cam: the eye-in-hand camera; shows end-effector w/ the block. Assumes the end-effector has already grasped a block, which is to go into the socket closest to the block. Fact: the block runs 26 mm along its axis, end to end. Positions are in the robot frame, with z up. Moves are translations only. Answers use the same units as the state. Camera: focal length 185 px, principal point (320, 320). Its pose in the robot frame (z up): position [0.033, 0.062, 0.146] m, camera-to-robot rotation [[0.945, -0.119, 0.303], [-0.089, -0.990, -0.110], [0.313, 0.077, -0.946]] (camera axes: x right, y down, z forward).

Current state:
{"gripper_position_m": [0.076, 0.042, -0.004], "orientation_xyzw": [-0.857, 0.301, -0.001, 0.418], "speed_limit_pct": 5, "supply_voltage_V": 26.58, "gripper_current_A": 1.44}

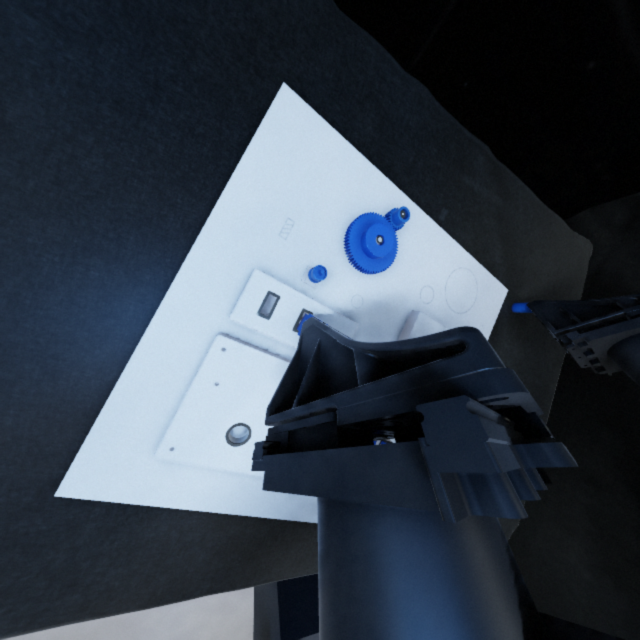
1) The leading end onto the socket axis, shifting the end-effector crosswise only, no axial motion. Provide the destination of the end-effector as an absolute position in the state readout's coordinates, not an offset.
[0.078, 0.041, -0.004]
